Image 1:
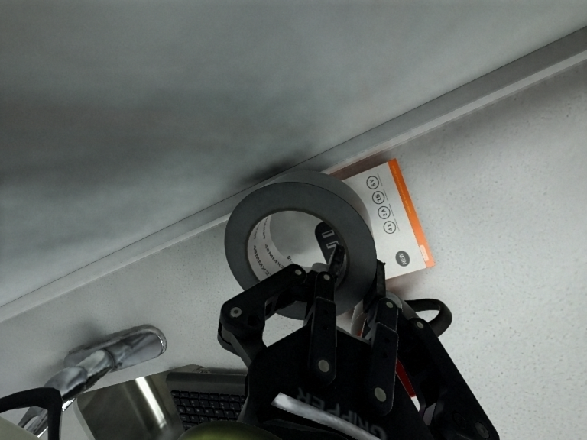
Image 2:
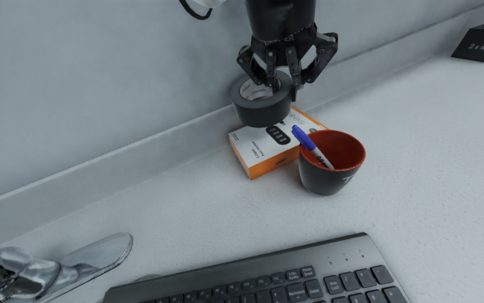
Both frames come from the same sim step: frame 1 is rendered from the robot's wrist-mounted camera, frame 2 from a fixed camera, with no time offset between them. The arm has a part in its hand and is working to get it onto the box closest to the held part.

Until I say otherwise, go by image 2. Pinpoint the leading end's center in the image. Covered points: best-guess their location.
(262, 107)
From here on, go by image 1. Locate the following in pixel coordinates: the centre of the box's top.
(331, 241)
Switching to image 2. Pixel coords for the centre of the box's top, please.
(274, 131)
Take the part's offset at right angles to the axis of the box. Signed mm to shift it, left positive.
-22 mm
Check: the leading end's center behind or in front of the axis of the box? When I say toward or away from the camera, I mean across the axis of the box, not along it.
Behind
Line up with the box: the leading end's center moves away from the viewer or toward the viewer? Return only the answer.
Toward
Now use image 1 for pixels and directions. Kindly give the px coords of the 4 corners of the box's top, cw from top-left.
(240, 221), (396, 157), (436, 266), (278, 309)
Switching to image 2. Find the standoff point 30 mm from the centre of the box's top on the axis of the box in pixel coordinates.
(274, 121)
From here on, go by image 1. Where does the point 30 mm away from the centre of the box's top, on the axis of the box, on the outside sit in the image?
(329, 249)
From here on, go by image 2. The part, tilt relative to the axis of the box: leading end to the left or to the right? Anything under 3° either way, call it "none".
none
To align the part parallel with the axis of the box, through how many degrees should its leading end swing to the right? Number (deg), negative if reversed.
-1
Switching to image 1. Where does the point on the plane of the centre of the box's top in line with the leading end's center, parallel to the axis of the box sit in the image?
(314, 222)
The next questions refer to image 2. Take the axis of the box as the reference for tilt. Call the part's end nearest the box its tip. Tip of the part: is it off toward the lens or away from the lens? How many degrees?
Away from the lens, 11°
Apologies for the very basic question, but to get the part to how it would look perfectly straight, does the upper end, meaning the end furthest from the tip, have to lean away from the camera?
Yes
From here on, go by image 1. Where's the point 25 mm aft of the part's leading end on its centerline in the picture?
(301, 243)
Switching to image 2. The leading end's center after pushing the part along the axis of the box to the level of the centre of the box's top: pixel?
(265, 127)
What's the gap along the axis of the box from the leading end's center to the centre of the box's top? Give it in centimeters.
Unclear from this far: probably 3.5 to 7.2 cm. A closer look would settle it.
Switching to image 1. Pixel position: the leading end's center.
(307, 232)
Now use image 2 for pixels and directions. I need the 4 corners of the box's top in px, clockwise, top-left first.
(227, 133), (294, 106), (331, 129), (247, 168)
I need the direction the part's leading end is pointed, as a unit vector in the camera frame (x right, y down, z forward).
[0.23, 0.54, 0.81]
